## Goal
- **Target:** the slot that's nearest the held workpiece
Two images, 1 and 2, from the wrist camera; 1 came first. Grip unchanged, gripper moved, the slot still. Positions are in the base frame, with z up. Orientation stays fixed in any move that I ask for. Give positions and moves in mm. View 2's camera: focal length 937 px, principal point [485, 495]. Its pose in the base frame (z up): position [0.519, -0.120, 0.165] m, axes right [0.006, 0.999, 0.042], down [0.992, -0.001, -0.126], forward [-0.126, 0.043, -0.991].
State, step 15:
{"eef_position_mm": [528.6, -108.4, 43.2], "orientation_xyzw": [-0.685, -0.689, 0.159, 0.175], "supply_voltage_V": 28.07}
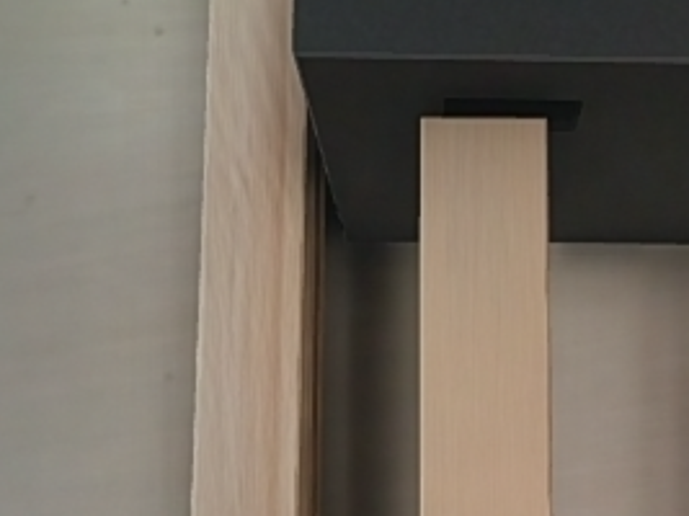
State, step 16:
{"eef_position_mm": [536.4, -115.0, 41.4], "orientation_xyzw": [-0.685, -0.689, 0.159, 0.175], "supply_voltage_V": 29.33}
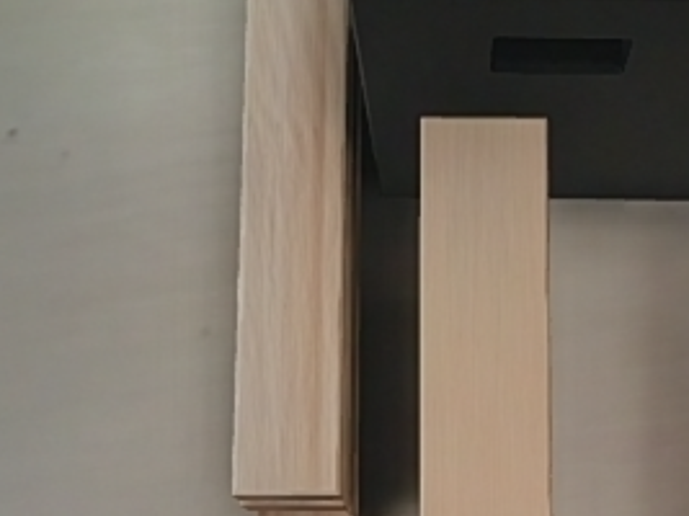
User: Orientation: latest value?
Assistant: [-0.685, -0.689, 0.159, 0.175]

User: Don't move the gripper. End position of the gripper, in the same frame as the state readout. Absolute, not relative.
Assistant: [536.4, -115.0, 41.4]
